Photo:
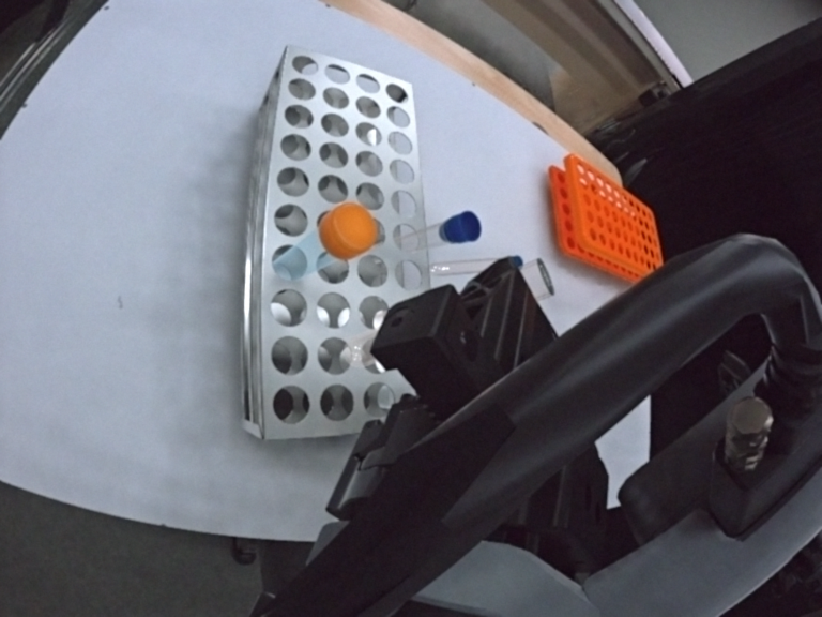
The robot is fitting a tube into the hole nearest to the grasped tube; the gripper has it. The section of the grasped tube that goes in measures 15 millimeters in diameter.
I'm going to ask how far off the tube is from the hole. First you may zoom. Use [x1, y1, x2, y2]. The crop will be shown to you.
[280, 310, 390, 420]
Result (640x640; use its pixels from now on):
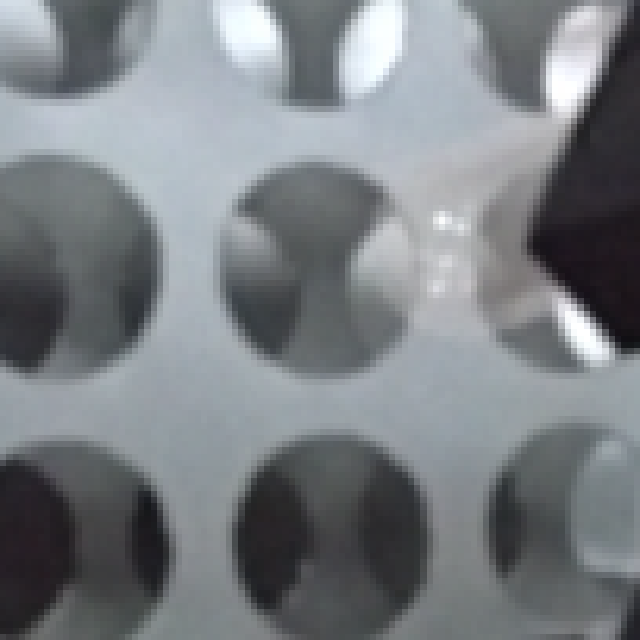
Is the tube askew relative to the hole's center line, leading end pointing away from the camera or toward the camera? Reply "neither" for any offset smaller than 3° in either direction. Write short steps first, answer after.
If it were straight, the tube would be seen about 24° from end-on
It's seen about 52° from end-on
Its back end leans 52 - 24 = 28° away from the camera, so its leading end points toward the camera
So: Toward
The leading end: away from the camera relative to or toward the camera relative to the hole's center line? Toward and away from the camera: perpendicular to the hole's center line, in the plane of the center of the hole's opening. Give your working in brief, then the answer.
Leading end at (396, 270), hole at (320, 271)
Gap along the axis ≈ 9.3 mm
Pushed straight in, it lands at (354, 280)
Its miss has a component of 31.0 px away from the camera
Scale that way ≈ 10.77 px/mm
Offset = 31.0 / 10.77 = 2.9 mm
So: Away
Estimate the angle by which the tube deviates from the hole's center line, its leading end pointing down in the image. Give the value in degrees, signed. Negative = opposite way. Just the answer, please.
7
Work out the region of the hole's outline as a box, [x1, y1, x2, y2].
[219, 165, 418, 376]
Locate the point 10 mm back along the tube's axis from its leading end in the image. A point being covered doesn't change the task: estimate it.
(488, 235)
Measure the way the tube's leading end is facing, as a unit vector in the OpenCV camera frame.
[-0.82, 0.35, 0.45]
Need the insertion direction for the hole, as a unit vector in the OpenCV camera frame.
[-0.53, 0.19, 0.83]
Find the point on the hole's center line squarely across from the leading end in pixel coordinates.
(361, 261)
